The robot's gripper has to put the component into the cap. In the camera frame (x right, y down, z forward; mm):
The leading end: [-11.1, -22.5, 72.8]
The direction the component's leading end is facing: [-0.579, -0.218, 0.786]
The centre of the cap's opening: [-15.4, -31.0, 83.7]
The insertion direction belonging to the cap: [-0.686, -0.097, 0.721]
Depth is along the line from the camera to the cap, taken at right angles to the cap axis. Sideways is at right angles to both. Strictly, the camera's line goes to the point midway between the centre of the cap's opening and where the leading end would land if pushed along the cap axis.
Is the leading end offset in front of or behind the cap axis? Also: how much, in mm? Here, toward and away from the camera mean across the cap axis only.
In front, 7.0 mm

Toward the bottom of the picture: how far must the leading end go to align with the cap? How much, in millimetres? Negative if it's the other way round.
-4.9

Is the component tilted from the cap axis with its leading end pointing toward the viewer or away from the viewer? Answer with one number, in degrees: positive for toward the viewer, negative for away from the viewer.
-9

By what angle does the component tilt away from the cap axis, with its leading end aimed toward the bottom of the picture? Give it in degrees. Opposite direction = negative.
-4
